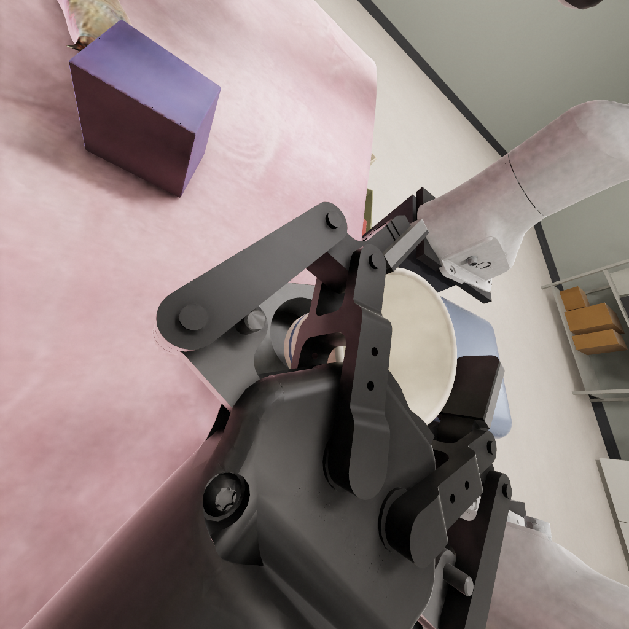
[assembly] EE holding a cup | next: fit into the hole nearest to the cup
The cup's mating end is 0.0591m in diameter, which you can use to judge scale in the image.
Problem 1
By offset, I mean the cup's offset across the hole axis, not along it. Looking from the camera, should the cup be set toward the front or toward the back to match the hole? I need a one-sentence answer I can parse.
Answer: It should be set toward the back.

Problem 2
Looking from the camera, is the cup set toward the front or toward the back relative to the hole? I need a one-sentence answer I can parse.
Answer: It is set toward the front.

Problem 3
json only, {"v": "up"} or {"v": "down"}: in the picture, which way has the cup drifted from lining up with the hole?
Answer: {"v": "down"}

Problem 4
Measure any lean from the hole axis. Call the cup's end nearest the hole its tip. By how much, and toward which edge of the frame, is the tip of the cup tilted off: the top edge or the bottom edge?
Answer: 9° toward the top edge

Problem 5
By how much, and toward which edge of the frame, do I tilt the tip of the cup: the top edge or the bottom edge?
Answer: 9° toward the bottom edge

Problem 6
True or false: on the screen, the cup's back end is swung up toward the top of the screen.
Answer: False

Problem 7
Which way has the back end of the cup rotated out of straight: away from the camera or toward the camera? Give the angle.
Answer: Toward the camera, 7°
